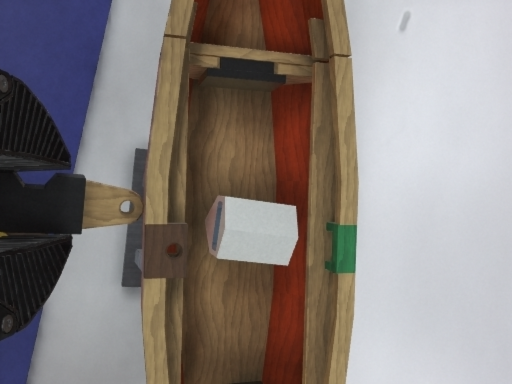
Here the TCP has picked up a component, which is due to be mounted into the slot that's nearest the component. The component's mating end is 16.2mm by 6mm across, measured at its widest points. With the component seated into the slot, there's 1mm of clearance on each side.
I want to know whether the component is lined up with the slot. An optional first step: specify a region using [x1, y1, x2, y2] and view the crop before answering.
[0, 40, 300, 340]
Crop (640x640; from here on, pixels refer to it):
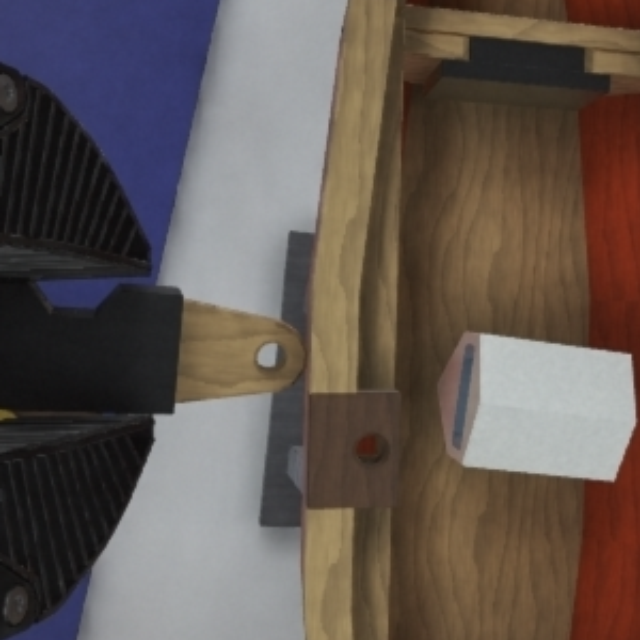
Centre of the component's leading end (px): (305, 357)
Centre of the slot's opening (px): (463, 396)
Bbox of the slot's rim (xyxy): [453, 353, 473, 440]
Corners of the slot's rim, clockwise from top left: (465, 353), (473, 355), (461, 440), (453, 435)
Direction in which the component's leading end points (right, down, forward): [0.91, 0.06, 0.40]
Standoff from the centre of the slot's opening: 34.8 mm
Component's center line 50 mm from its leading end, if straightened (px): (25, 321)
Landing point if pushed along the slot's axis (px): (477, 378)
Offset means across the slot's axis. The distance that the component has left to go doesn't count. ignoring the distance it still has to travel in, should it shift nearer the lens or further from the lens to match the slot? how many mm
further from the lens, 11.4 mm
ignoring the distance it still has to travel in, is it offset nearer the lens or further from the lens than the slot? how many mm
nearer the lens, 11.4 mm
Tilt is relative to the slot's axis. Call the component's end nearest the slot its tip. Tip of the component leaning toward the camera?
No
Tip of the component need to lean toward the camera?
Yes
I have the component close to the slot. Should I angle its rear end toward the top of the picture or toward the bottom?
Top
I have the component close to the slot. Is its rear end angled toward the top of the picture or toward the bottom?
Bottom
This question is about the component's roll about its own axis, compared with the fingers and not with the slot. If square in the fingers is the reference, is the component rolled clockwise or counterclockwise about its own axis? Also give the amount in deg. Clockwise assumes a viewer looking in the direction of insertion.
Clockwise, 12.1°
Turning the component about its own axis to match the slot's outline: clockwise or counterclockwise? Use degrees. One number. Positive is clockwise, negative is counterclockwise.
-8.6
